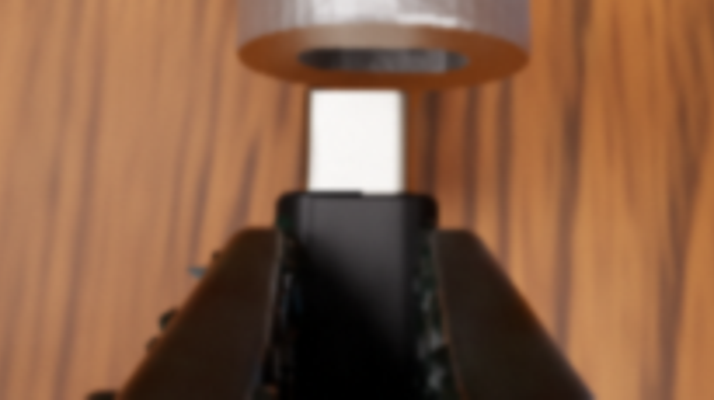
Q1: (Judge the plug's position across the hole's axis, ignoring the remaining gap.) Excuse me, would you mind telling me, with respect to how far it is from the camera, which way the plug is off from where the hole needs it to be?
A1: Too far from the camera
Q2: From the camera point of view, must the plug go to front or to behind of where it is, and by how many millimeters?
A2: To front, 3 mm
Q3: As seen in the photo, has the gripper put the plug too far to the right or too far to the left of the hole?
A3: It has put it too far to the left.
